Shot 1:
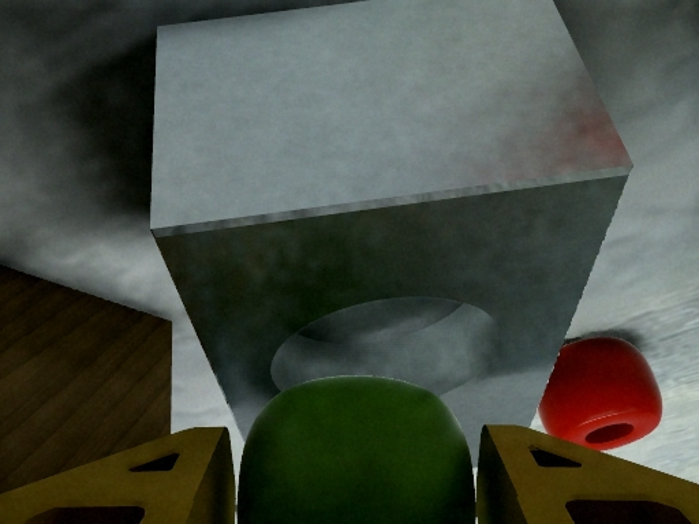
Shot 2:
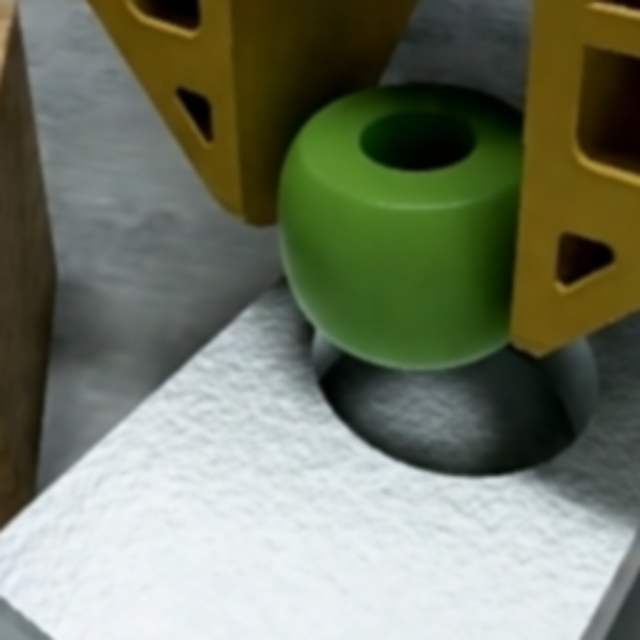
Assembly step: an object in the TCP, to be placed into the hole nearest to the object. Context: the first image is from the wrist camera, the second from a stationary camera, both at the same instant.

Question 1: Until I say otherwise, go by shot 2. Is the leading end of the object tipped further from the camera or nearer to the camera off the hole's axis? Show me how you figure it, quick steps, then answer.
If it were straight, the object would be seen about 46° from end-on
It's seen about 50° from end-on
Its back end leans 50 - 46 = 4° further from the camera, so its leading end points nearer to the camera
So: Nearer
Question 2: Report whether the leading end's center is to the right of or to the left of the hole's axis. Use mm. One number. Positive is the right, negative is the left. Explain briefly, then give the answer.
Leading end at (418, 293), hole at (454, 357)
Gap along the axis ≈ 6.9 mm
Pushed straight in, it lands at (412, 338)
Its miss has a component of 44.9 px to the left
Scale that way ≈ 9.07 px/mm
Offset = 44.9 / 9.07 = 5.0 mm
So: -5.0
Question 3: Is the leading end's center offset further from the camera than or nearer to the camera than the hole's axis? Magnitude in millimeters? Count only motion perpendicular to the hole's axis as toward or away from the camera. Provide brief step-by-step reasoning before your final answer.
Shot 2: leading end at (418, 293), hole at (454, 357)
Shot 1: leading end at (355, 415), hole at (386, 361)
Let g be the gap along the axis, d the offset away from shot 2's camera, and s the offset to the right in shot 2
s ≈ -5.0 mm
In shot 2 it looks 5.9 mm out along the axis: 0.68 g + 0.73 d + 0.02 s = 5.9
In shot 1 it looks 6.1 mm out along the axis: 0.89 g - 0.43 d - 0.15 s = 6.1
Solving: g = 6.9 mm, d = 1.8 mm
So: 1.8 mm further
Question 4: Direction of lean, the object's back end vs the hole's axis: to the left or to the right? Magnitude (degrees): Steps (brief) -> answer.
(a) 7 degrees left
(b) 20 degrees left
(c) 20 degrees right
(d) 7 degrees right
Leading end at (418, 293)
10 mm back along its center line: (418, 219)
If it were straight, that would be at (429, 223)
The difference has a component of 11.8 px to the left
At about 9.81 px/mm, that's 11.8 / 9.81 = 1.2 mm
Its back end leans asin(1.2 / 10) = 7° that way, so its leading end points to the right
So: a
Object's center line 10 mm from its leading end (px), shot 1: (356, 491)
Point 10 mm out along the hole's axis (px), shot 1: (399, 430)
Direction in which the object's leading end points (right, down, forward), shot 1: [0.00, -0.81, 0.58]
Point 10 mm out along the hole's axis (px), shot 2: (466, 292)
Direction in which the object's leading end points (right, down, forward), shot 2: [0.06, 0.83, 0.56]
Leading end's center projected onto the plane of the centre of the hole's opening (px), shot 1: (348, 367)
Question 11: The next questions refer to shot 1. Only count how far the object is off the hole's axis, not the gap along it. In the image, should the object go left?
No
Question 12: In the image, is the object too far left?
Yes
